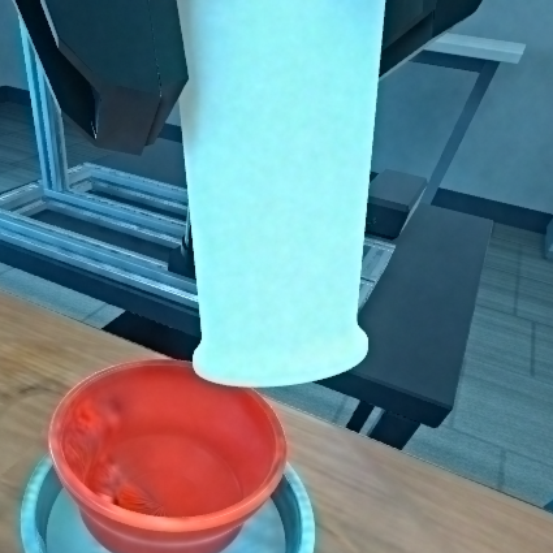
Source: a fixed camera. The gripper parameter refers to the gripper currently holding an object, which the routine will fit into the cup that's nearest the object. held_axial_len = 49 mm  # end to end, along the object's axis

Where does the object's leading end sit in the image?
(275, 358)

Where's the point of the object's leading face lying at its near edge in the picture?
(271, 388)

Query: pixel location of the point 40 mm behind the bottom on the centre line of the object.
(273, 26)

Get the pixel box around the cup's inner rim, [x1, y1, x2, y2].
[59, 362, 277, 515]

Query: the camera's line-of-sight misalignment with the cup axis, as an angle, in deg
47°

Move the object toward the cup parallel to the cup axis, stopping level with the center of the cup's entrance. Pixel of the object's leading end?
(255, 421)

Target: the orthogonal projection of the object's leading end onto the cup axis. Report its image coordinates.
(176, 362)

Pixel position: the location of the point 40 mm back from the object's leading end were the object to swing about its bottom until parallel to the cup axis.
(388, 1)

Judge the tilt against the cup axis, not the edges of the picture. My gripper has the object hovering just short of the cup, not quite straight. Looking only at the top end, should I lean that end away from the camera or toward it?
Toward the camera.

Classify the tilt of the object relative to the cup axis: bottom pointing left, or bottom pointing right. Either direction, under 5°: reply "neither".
Right

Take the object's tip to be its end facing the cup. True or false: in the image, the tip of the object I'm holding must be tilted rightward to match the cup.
False

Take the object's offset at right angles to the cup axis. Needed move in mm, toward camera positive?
7 mm

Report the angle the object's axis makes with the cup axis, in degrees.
23°
